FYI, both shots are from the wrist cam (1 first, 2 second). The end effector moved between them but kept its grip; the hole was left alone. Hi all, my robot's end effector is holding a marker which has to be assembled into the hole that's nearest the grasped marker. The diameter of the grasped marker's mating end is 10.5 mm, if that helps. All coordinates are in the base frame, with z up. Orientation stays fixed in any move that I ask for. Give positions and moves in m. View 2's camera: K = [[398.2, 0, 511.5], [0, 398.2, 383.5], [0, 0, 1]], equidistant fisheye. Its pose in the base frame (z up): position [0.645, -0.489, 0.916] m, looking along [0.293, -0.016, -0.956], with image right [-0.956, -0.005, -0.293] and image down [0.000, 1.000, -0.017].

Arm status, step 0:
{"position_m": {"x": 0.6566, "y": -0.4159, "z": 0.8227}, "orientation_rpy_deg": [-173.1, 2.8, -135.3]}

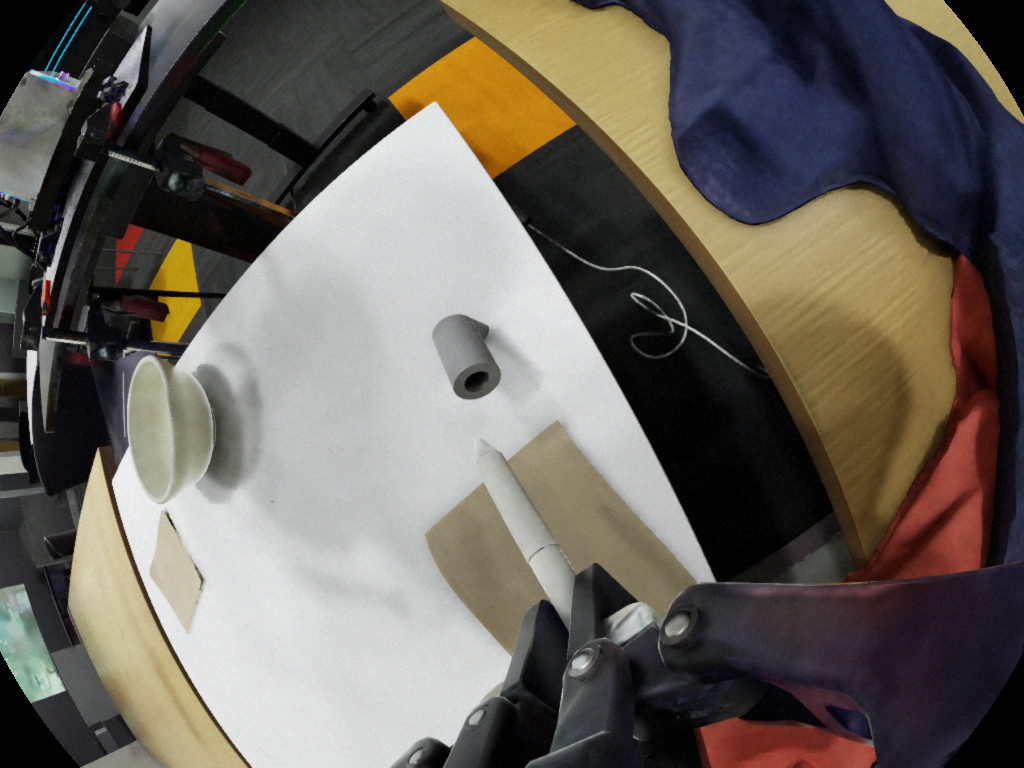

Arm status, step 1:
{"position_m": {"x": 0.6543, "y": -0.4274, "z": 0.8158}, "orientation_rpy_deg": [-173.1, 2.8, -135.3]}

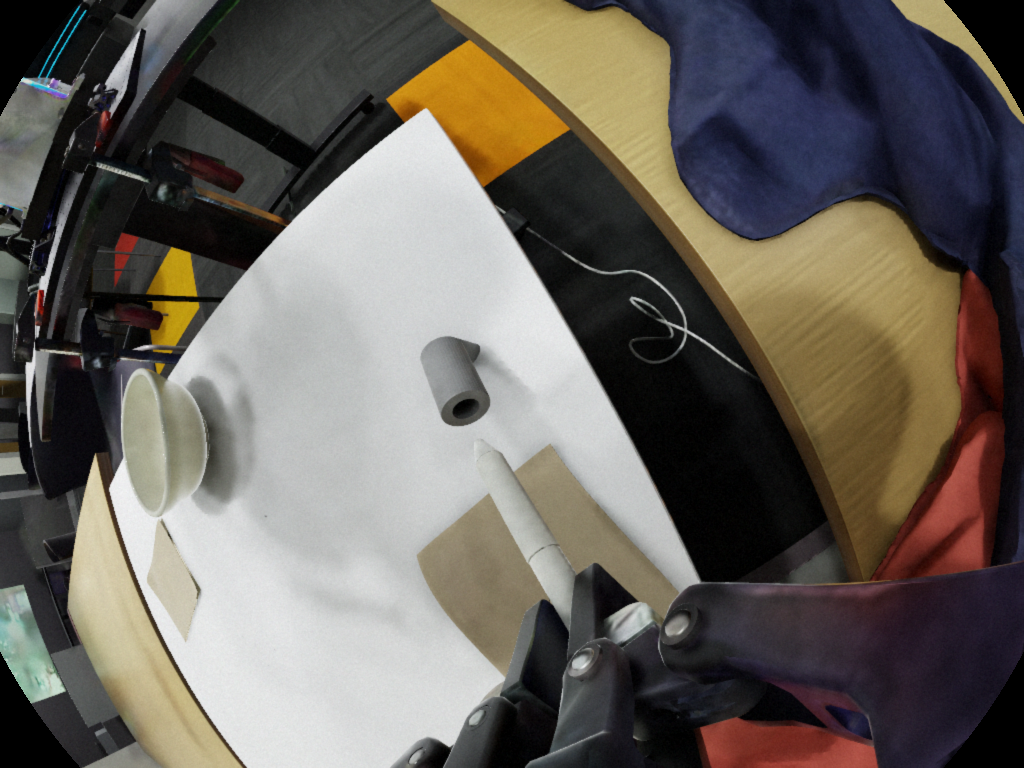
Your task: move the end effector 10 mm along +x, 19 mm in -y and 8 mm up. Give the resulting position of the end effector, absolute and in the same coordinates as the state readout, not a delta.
{"x": 0.6643, "y": -0.4464, "z": 0.8238}
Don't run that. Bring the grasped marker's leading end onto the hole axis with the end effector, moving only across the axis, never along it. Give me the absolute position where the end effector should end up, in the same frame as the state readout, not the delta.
{"x": 0.6543, "y": -0.4224, "z": 0.8087}
